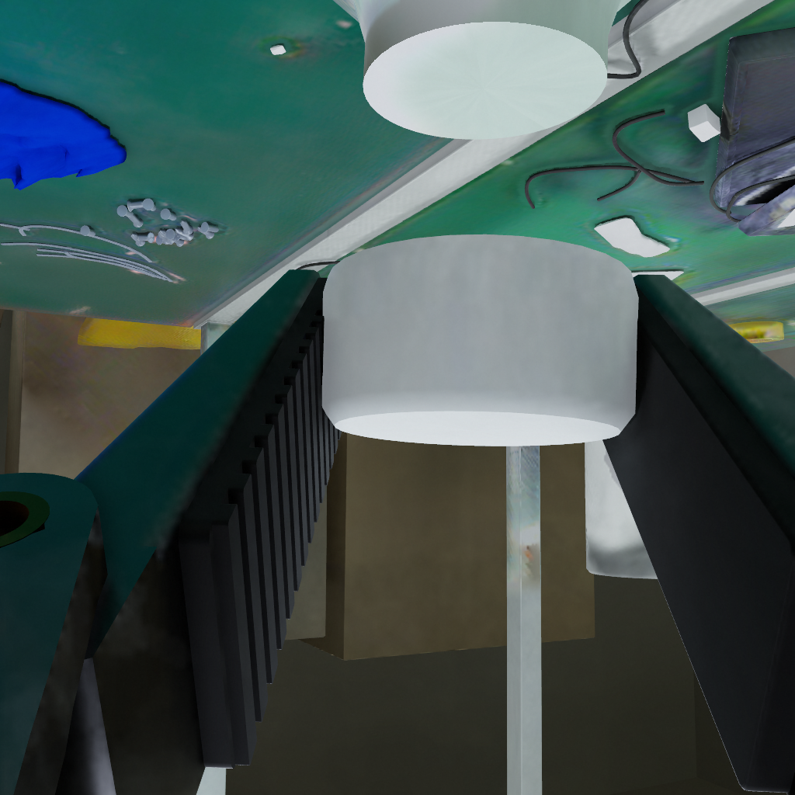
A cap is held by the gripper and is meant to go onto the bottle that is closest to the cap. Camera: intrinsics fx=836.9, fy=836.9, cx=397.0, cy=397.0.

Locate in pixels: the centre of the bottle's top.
(483, 88)

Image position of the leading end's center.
(478, 286)

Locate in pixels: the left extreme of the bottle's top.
(363, 93)

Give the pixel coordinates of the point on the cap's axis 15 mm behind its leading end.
(475, 413)

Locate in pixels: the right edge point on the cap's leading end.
(634, 287)

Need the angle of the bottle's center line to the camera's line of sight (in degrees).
63°

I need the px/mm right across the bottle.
8.1

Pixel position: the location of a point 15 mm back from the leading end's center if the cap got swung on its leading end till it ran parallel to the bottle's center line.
(478, 414)

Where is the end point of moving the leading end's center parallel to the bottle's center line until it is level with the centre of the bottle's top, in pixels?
(477, 74)

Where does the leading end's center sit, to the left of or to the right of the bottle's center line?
Left

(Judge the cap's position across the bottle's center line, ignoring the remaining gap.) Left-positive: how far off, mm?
0.7 mm

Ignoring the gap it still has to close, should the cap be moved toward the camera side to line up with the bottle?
No

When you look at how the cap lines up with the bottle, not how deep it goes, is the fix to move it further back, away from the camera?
Yes

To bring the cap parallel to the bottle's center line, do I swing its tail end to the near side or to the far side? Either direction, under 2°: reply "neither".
Far side

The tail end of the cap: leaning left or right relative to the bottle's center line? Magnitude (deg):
Left, 1°

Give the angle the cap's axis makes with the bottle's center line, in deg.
3°

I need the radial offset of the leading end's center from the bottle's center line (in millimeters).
3.8 mm
